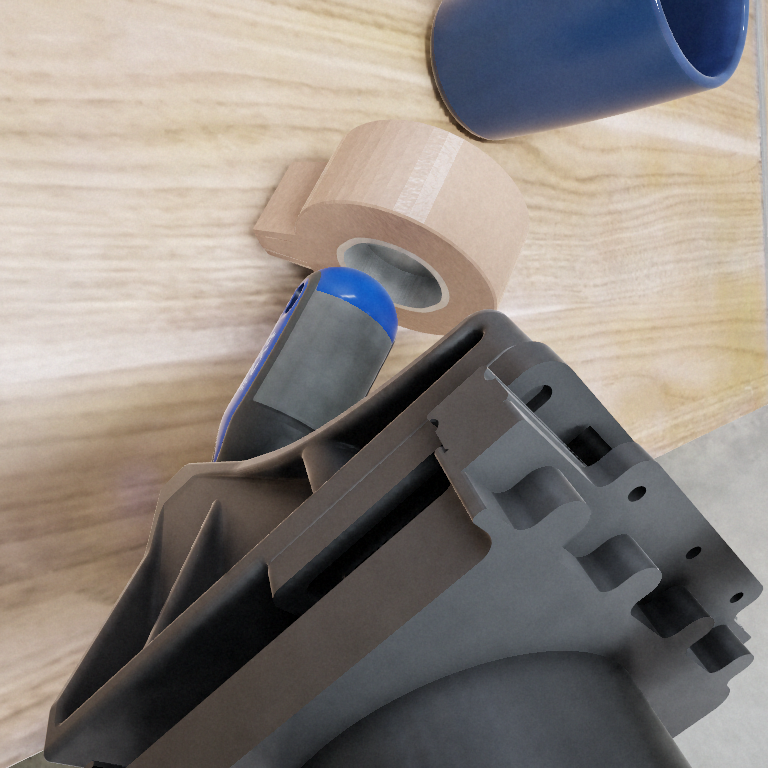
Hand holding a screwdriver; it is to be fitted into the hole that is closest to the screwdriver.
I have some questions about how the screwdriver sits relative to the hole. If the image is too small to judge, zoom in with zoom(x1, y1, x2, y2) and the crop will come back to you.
zoom(160, 170, 520, 530)
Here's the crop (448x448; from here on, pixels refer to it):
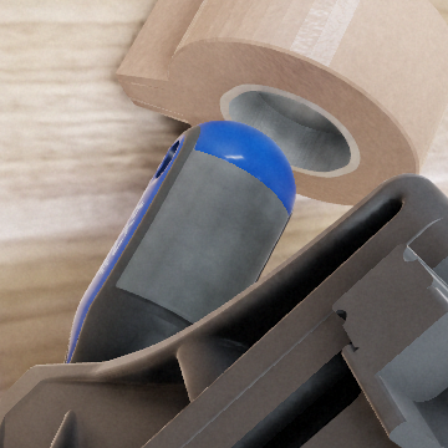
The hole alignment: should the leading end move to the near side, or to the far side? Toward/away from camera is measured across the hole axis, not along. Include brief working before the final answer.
Leading end at [254, 138], hole at [289, 133]
Gap along the axis ≈ 8.5 mm
Pushed straight in, it lands at [267, 111]
Its miss has a component of 10.5 px to the near side
Scale that way ≈ 1.81 px/mm
Offset = 10.5 / 1.81 = 5.8 mm
=> far side
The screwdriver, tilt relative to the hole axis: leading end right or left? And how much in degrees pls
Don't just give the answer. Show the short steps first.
Leading end at [254, 138]
50 mm back along its center line: [160, 312]
If it were straight, that would be at [166, 315]
The difference has a component of 6.4 px left
At about 4.36 px/mm, that's 6.4 / 4.36 = 1.5 mm
Its back end leans asin(1.5 / 50) = 2° that way, so its leading end points right
=> right, 2°
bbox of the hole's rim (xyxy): [228, 90, 350, 172]
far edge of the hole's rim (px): [275, 158]
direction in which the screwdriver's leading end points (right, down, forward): [0.42, -0.85, 0.31]
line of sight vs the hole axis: 63°
